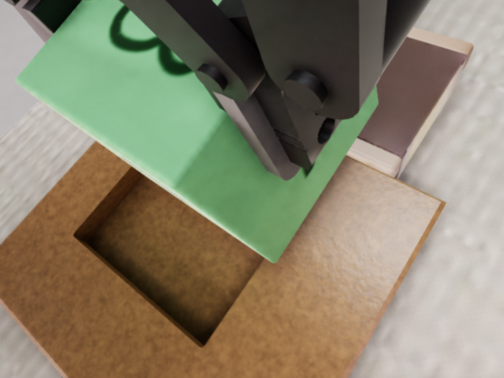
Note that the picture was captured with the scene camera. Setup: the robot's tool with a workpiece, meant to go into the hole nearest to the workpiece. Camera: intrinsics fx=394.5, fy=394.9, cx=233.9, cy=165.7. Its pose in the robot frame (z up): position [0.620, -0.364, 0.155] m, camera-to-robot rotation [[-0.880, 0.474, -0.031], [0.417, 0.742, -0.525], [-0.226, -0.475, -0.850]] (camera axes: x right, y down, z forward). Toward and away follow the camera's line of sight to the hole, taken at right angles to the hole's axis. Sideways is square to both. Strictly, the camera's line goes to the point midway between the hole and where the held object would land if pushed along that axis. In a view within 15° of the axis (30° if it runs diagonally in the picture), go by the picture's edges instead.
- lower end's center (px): (253, 143)
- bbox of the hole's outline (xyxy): [72, 108, 317, 349]
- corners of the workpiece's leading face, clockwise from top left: (237, 54), (380, 103), (275, 265), (147, 177)
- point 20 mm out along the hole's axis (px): (170, 186)
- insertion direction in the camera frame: [0.23, 0.48, 0.85]
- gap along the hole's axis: 8.0 mm
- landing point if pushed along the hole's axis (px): (257, 154)
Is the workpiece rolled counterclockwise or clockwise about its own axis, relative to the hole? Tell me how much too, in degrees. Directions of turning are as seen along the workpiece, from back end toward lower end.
0.9° clockwise
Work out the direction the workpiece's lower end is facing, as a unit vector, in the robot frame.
[-0.15, 0.03, -0.99]
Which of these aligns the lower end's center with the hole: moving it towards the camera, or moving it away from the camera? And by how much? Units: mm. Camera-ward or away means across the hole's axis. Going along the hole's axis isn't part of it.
6.5 mm towards
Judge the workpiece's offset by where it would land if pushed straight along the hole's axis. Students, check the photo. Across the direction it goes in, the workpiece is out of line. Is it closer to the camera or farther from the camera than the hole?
Farther
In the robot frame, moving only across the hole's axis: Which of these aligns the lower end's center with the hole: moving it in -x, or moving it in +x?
+x
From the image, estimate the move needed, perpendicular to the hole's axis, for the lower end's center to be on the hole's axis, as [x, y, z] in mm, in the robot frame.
[33.1, 7.1, 0.0]
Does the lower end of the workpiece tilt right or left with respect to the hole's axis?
right
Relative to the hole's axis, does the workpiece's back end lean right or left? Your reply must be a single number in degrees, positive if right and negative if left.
-8.7
